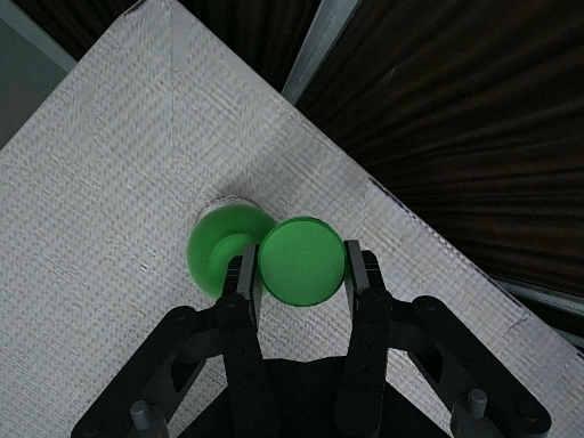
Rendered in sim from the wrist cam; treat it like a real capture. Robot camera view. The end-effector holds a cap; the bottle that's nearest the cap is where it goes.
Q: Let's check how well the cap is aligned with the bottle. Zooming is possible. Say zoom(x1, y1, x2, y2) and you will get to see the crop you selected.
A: zoom(150, 110, 470, 430)
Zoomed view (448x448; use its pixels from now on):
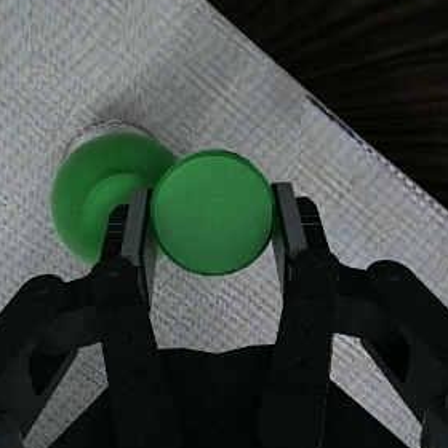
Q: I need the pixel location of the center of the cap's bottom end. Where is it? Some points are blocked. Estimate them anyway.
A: (213,207)
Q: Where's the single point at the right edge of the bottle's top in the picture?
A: (169,216)
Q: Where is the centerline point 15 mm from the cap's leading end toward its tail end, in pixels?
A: (213,213)
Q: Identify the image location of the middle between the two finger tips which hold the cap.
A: (213,217)
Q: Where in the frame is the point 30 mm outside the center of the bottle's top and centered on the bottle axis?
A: (127,230)
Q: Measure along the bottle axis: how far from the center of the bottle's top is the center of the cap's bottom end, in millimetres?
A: Unclear from nearly end-on: about 23 to 48 mm. A look from the side would help.
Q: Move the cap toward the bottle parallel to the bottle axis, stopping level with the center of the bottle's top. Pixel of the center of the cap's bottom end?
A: (201,198)
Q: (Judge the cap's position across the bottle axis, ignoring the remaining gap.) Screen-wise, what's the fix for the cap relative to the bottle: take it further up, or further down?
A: Take it further down on the screen.
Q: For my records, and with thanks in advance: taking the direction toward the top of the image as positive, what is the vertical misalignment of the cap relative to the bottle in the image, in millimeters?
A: +6.6 mm
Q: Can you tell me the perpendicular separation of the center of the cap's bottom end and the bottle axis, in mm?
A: 29.9 mm
